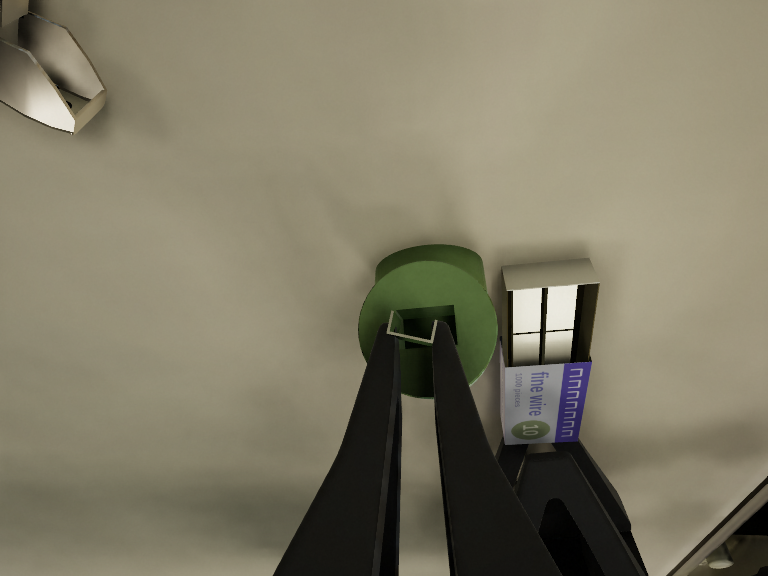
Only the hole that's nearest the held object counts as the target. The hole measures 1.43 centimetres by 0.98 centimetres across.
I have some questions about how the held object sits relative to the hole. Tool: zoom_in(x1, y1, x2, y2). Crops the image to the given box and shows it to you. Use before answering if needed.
zoom_in(320, 230, 480, 390)
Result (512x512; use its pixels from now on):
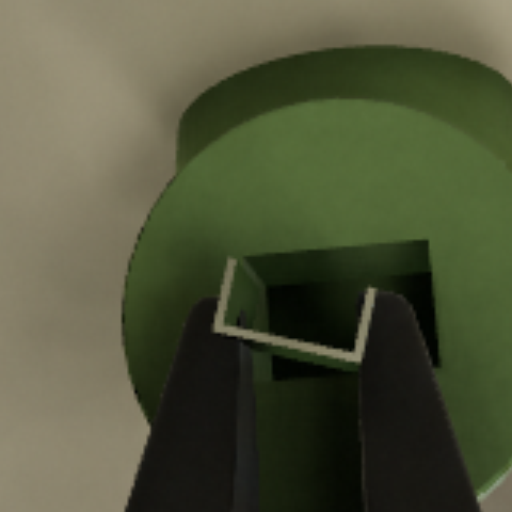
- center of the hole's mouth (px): [339, 310]
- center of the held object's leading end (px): [306, 330]
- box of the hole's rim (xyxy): [242, 238, 440, 382]
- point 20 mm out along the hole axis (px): [315, 266]
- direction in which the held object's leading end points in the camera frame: [0.09, 0.14, 0.99]

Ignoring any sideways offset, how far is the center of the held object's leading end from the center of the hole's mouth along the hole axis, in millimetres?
Can't tell exactly from nearly end-on: roughly 0 to 13 mm. A side view would settle it.
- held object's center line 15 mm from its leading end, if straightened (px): [284, 300]
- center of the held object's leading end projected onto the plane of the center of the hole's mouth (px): [310, 335]

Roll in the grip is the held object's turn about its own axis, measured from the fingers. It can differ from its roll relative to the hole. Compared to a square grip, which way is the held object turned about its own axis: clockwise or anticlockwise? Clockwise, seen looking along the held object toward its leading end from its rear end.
clockwise

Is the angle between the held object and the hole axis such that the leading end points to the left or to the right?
left

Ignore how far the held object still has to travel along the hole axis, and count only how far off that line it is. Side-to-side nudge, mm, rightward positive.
2.3 mm

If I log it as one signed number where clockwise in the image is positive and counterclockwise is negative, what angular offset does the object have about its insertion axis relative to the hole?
17°

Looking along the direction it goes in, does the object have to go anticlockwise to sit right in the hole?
Yes

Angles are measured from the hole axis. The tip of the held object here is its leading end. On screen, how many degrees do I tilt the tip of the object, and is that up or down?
5°, down

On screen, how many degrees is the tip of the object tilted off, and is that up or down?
5°, up

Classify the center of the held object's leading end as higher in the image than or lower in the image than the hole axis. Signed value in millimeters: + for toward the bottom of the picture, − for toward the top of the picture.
1.8

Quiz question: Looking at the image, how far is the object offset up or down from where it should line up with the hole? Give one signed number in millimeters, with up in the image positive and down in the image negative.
-1.8 mm
